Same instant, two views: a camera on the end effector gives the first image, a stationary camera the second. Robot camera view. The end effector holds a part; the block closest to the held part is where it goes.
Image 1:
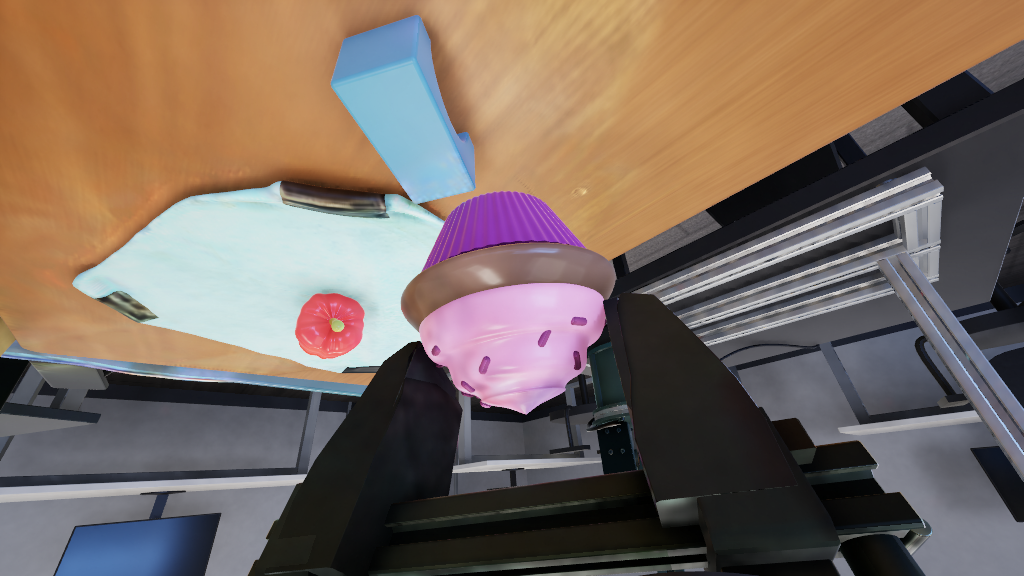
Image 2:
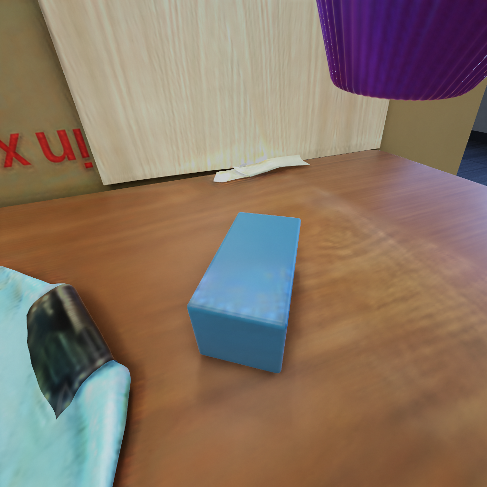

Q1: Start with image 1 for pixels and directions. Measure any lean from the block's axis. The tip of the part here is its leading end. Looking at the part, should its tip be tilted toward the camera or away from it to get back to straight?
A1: away
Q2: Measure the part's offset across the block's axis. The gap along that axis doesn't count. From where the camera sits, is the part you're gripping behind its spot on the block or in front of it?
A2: In front
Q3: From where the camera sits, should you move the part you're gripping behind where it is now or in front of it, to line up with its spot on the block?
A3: Behind
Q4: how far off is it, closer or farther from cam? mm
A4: closer, 19.6 mm
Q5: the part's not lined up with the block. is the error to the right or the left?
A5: to the right
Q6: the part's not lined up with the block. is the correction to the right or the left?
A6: to the left
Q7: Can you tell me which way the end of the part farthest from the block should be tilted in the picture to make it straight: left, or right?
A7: Left
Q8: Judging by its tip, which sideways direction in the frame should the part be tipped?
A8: Right
